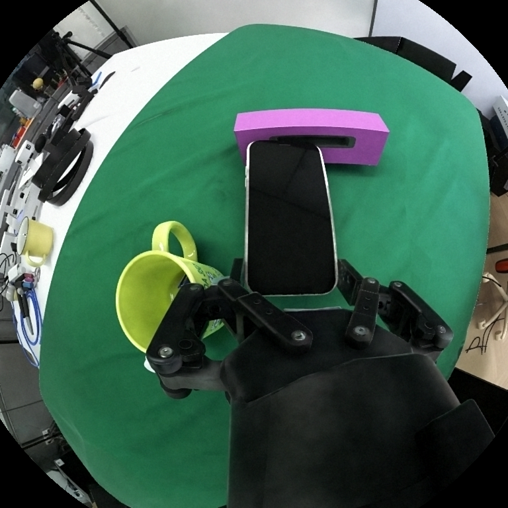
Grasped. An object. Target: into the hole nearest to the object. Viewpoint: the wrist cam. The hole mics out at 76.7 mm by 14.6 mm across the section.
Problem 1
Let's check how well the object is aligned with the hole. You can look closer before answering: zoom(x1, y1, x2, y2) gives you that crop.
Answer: zoom(150, 50, 420, 320)
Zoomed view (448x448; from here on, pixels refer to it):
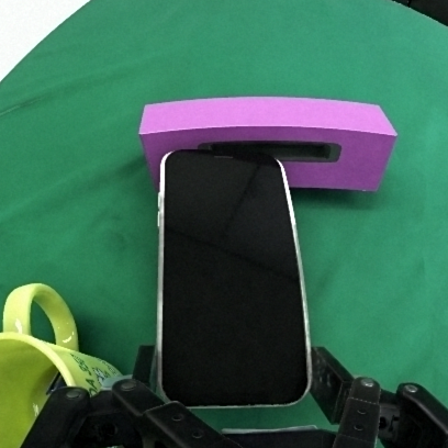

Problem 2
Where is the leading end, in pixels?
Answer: (221, 154)

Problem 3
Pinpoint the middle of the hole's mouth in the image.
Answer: (270, 151)

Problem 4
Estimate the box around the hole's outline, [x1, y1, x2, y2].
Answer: [208, 142, 331, 160]

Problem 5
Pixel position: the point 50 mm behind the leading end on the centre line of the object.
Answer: (227, 220)

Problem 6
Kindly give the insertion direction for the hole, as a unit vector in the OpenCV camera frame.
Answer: [0.05, -0.93, 0.37]

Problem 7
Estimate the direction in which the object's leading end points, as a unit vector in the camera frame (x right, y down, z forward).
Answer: [0.01, -0.97, 0.23]

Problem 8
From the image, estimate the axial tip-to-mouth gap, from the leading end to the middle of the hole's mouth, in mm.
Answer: 2.0 mm

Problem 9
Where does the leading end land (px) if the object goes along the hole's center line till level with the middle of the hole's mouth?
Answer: (221, 152)

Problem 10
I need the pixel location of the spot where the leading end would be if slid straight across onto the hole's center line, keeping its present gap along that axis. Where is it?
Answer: (271, 153)

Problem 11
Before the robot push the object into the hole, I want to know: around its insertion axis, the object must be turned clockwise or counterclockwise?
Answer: Counterclockwise

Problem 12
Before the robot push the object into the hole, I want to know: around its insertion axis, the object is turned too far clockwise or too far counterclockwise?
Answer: Too far clockwise

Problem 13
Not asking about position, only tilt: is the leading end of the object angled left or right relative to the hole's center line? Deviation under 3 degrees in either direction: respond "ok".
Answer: ok

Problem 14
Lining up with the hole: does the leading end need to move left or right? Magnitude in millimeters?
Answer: Right, 30.6 mm

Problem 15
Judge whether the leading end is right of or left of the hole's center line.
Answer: Left

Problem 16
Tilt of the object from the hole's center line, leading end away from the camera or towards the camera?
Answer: Towards

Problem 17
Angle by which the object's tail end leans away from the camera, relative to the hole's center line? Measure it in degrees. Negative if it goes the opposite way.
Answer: 9
